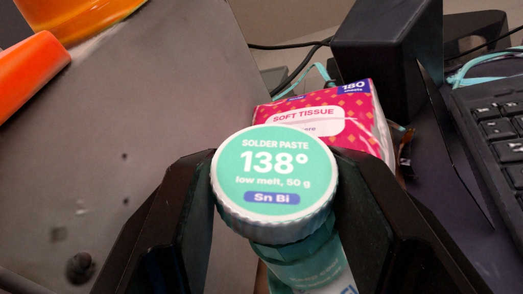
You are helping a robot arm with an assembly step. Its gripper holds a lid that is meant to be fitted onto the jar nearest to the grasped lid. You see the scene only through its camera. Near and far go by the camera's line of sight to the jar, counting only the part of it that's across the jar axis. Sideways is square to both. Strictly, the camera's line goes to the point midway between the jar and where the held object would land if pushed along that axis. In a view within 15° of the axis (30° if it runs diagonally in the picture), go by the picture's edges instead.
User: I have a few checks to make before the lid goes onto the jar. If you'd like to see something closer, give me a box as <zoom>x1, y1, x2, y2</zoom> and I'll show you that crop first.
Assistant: <zoom>180, 84, 390, 294</zoom>
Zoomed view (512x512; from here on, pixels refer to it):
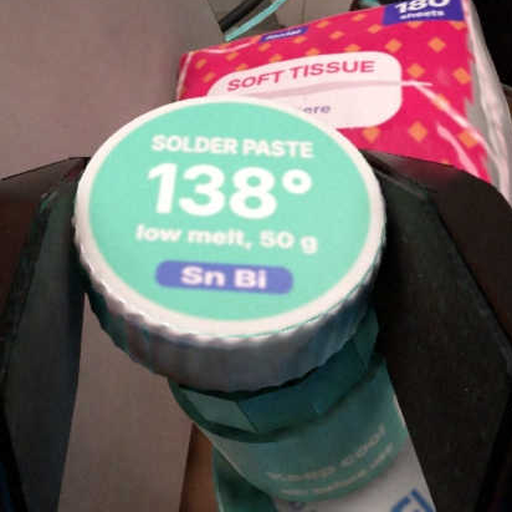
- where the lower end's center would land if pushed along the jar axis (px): x=248, y=293
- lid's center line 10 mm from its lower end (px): x=228, y=208
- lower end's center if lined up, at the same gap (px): x=229, y=255
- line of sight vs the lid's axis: 35°
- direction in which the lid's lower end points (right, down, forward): [0.01, 0.69, 0.73]
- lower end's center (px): x=227, y=256
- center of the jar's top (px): x=251, y=292
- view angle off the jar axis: 41°
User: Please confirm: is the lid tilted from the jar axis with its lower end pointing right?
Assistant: no
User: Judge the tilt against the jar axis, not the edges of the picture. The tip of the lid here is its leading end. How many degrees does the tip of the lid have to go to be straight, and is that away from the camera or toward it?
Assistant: 13°, toward the camera
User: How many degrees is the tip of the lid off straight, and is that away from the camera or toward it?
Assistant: 13°, away from the camera
